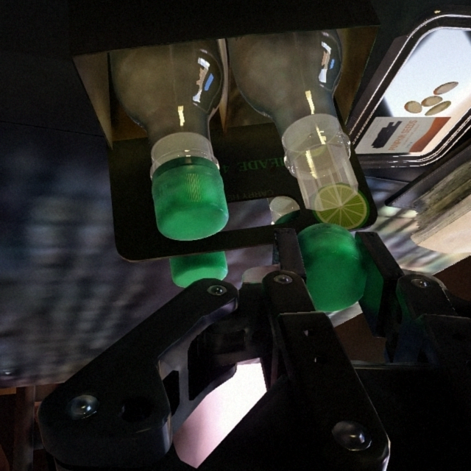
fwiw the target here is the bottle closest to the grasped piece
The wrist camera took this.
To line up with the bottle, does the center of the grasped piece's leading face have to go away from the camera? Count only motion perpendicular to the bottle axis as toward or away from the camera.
no
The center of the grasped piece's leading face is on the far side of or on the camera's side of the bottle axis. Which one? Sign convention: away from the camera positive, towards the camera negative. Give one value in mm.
11.4
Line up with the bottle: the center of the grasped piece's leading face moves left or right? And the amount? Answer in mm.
right, 9.0 mm
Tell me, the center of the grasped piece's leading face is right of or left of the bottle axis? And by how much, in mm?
left, 9.0 mm
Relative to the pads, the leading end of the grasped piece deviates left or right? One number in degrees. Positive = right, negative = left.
0
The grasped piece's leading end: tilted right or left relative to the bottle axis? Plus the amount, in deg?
0°
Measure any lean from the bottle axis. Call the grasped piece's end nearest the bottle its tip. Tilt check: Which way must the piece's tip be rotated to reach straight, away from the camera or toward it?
The tip must be rotated 35° toward the camera.
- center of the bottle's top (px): (331, 196)
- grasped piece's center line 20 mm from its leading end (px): (331, 283)
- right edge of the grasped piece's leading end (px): (356, 242)
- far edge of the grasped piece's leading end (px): (331, 277)
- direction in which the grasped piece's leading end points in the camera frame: [0.03, -0.50, 0.87]
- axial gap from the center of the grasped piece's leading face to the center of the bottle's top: 15.5 mm
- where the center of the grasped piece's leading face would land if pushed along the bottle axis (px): (312, 216)
